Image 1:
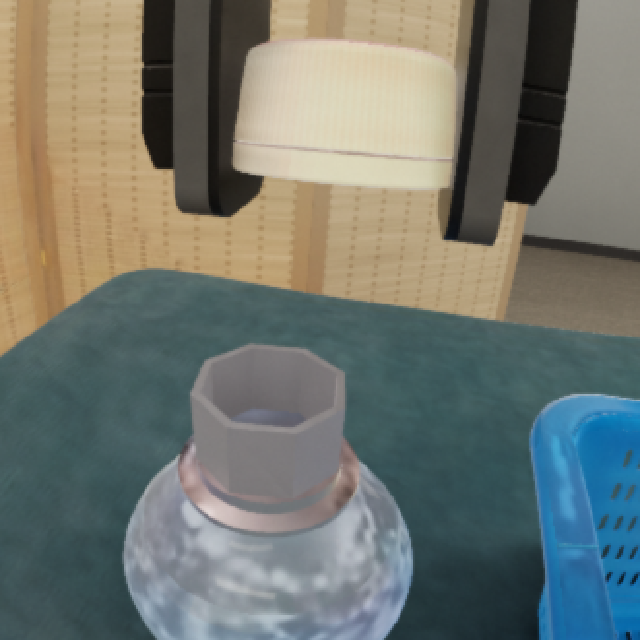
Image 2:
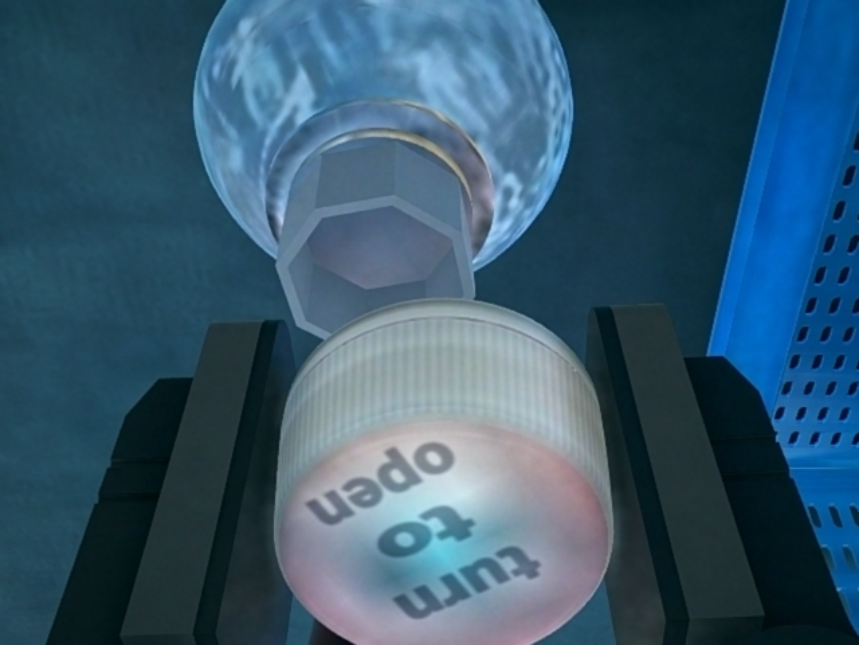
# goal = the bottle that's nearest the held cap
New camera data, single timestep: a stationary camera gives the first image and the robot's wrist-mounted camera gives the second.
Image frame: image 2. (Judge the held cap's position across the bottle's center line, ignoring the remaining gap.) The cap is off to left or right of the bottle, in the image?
Right
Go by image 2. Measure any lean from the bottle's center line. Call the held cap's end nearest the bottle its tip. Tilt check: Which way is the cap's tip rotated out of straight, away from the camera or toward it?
The tip is rotated 6° away from the camera.
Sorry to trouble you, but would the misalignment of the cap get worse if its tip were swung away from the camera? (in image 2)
Yes
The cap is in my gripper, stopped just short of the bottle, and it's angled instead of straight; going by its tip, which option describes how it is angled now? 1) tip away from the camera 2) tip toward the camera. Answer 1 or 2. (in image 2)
1
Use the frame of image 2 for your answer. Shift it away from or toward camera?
Away
